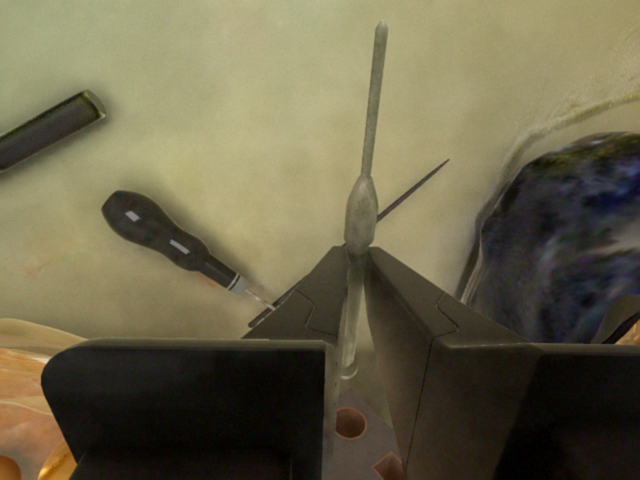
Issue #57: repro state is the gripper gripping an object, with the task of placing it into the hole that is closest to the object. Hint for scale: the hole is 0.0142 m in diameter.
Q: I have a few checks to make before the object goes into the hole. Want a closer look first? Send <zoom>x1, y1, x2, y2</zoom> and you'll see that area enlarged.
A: <zoom>210, 260, 430, 480</zoom>
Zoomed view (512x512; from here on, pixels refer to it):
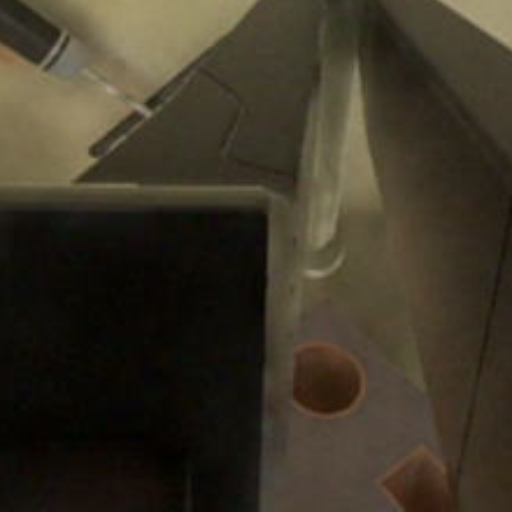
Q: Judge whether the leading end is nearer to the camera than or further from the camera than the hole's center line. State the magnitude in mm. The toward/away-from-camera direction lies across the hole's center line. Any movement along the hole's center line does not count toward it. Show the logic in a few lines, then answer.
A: Leading end at (311, 254), hole at (322, 378)
Gap along the axis ≈ 28.4 mm
Pushed straight in, it lands at (299, 367)
Its miss has a component of 7.1 px further from the camera
Scale that way ≈ 4.64 px/mm
Offset = 7.1 / 4.64 = 1.5 mm
Answer: 1.5 mm further
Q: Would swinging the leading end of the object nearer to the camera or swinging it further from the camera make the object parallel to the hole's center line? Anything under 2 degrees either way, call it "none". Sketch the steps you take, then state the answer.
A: Leading end at (311, 254)
50 mm back along its center line: (333, 62)
If it were straight, that would be at (338, 3)
The difference has a component of 47.7 px nearer to the camera
At about 3.55 px/mm, that's 47.7 / 3.55 = 13.4 mm
Its back end leans asin(13.4 / 50) = 16° that way, so its leading end points further from the camera
Answer: nearer
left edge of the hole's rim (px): (284, 371)
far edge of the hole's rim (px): (326, 346)
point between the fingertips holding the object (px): (329, 6)
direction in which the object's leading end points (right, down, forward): [-0.01, 0.76, 0.65]
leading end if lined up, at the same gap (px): (337, 265)
